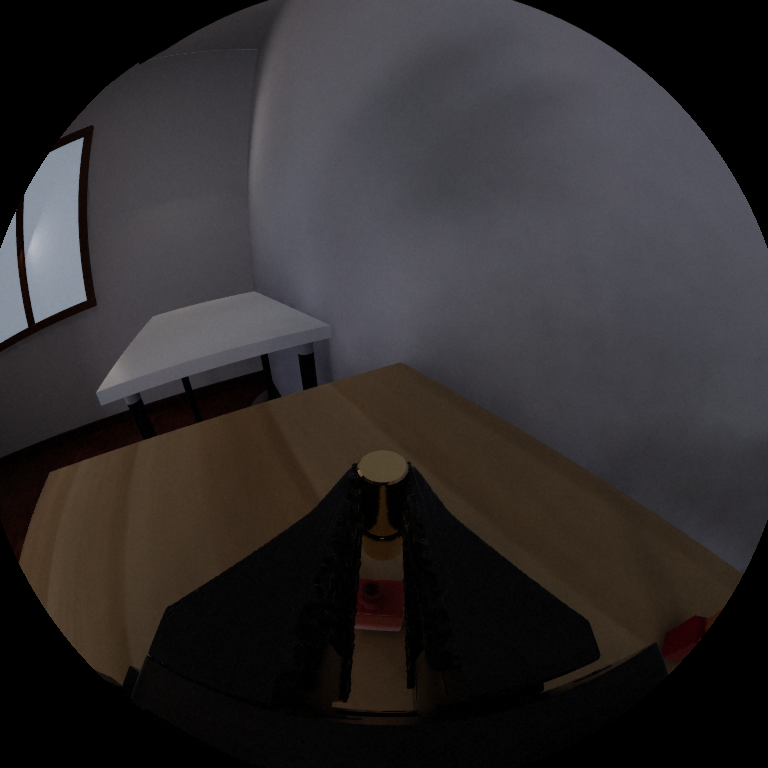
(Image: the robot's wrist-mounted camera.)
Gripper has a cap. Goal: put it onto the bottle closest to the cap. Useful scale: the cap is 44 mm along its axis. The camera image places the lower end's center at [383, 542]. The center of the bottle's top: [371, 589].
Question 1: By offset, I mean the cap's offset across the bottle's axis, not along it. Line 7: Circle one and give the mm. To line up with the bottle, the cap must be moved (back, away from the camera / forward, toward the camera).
Forward, toward the camera, 8.6 mm
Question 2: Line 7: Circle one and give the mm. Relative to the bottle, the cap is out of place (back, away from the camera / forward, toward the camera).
Back, away from the camera, 8.6 mm
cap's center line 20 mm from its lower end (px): [383, 513]
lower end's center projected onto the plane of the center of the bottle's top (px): [383, 573]
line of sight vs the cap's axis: 31 degrees
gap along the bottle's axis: 32.6 mm
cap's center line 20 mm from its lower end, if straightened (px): [382, 514]
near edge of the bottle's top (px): [372, 599]
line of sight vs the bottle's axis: 20 degrees
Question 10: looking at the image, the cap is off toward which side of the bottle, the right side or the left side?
the right side
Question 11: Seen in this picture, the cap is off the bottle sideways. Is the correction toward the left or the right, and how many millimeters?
Toward the left, 6.1 mm
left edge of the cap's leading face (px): [361, 543]
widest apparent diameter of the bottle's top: 22 px
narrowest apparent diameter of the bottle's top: 19 px
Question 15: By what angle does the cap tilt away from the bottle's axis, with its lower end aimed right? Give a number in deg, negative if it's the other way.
0
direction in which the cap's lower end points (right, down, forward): [0.00, 0.89, 0.45]
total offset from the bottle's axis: 10.6 mm
